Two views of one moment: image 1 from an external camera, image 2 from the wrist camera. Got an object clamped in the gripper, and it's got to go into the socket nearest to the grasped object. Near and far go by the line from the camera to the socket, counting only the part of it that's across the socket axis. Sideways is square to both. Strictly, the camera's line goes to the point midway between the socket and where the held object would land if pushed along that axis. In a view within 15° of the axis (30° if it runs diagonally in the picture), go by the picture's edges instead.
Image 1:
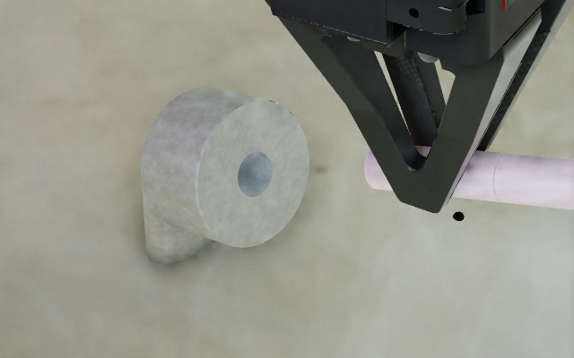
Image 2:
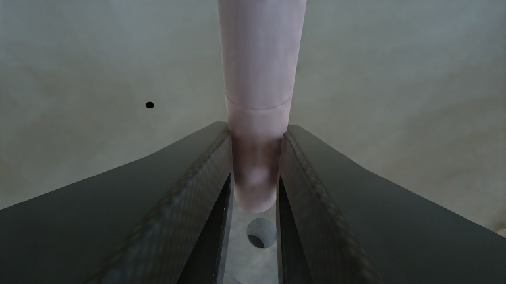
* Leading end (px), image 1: (376, 165)
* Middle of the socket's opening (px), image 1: (255, 174)
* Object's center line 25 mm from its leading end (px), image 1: (451, 172)
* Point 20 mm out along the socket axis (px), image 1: (300, 186)
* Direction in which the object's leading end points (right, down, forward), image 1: [-0.80, -0.08, 0.59]
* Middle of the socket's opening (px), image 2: (261, 232)
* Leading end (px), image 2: (255, 194)
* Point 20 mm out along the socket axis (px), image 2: (273, 214)
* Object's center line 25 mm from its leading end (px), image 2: (257, 142)
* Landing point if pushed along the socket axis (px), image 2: (234, 239)
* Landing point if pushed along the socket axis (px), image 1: (278, 141)
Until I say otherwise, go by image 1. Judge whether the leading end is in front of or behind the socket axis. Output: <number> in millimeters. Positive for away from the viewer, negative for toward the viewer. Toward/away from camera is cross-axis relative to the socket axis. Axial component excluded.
5.9
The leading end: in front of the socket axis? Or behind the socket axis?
Behind
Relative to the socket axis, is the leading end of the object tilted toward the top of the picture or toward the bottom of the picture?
Down
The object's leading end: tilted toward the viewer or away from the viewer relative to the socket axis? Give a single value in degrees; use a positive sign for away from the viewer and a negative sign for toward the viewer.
-9.1
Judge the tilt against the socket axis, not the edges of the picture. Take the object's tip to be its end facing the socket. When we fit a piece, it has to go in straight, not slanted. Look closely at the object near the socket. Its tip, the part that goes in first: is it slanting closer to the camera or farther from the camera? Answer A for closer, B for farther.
A
